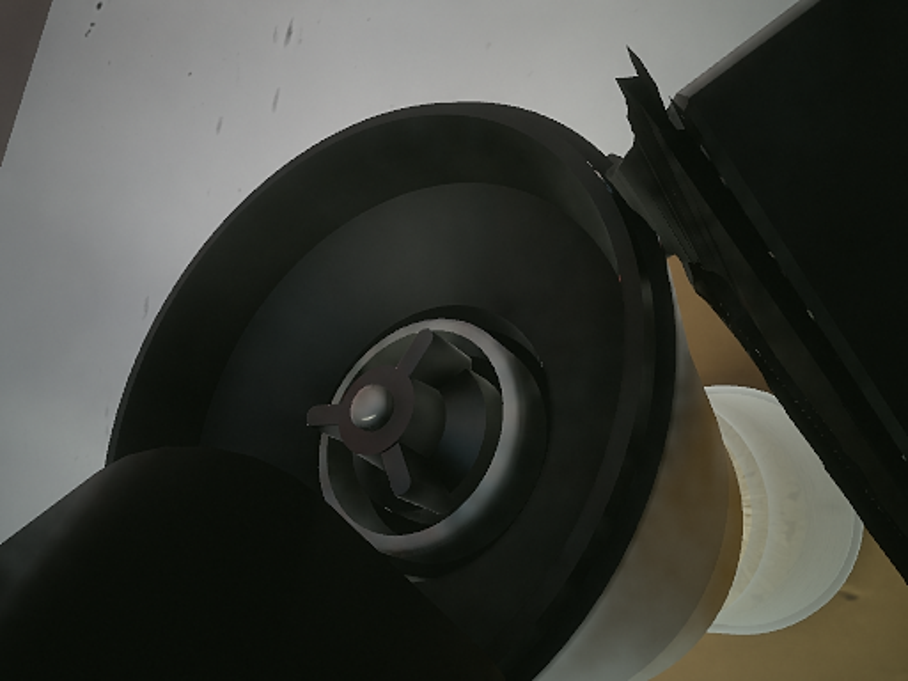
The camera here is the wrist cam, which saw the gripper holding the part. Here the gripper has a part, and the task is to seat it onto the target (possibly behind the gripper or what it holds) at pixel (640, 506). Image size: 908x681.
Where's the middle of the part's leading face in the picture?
(575, 517)
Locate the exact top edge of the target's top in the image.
(632, 387)
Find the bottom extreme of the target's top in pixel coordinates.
(649, 634)
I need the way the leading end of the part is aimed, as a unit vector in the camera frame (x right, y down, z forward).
[0.53, 0.39, 0.75]
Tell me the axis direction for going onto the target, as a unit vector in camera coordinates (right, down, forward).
[0.49, 0.19, 0.85]
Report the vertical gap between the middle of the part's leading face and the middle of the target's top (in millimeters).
21.9
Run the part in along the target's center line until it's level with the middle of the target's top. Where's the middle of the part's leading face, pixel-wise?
(620, 515)
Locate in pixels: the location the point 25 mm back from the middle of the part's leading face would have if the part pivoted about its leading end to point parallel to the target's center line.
(500, 519)
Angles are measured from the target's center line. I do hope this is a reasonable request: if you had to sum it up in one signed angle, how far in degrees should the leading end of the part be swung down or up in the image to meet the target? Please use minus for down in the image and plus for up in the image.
+13°
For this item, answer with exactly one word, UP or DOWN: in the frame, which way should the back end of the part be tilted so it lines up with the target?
DOWN
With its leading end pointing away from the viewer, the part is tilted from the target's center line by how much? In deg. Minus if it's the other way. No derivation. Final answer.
-3
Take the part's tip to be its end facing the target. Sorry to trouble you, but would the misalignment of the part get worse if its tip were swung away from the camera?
No
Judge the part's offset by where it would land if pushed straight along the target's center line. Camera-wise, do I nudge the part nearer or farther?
nearer
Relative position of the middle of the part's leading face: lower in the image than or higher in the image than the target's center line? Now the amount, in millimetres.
1.4 mm lower
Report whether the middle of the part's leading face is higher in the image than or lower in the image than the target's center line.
lower
